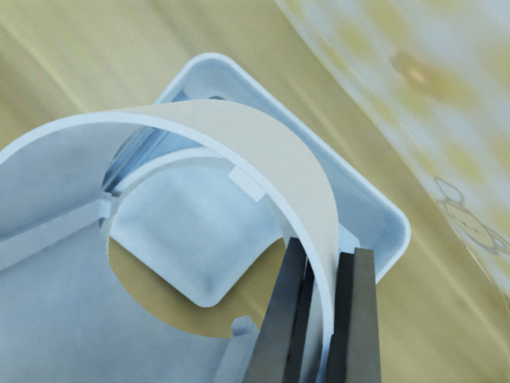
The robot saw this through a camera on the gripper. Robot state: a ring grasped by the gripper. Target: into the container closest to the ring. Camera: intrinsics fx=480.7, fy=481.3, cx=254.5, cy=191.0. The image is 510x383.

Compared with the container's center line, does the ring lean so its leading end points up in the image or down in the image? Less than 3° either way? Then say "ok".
up
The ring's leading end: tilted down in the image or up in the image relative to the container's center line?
up
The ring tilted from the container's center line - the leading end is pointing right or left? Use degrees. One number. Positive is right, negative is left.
14
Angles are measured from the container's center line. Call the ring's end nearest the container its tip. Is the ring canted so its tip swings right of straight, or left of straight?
Right
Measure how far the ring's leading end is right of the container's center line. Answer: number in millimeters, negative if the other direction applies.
-1.1
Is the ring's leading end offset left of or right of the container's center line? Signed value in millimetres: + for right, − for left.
-1.1
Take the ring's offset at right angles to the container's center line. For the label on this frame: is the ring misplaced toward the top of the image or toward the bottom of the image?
Top
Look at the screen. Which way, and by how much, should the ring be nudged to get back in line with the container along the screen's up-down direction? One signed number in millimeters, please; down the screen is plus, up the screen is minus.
+14.5 mm
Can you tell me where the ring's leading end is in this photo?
[210, 228]
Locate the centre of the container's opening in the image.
[214, 260]
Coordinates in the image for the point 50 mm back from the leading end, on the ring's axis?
[150, 293]
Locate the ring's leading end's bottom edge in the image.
[214, 342]
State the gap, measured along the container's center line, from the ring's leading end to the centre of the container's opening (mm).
13.3 mm
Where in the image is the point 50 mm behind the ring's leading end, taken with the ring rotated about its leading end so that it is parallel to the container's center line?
[205, 272]
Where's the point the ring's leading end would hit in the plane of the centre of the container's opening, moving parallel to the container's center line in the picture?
[211, 220]
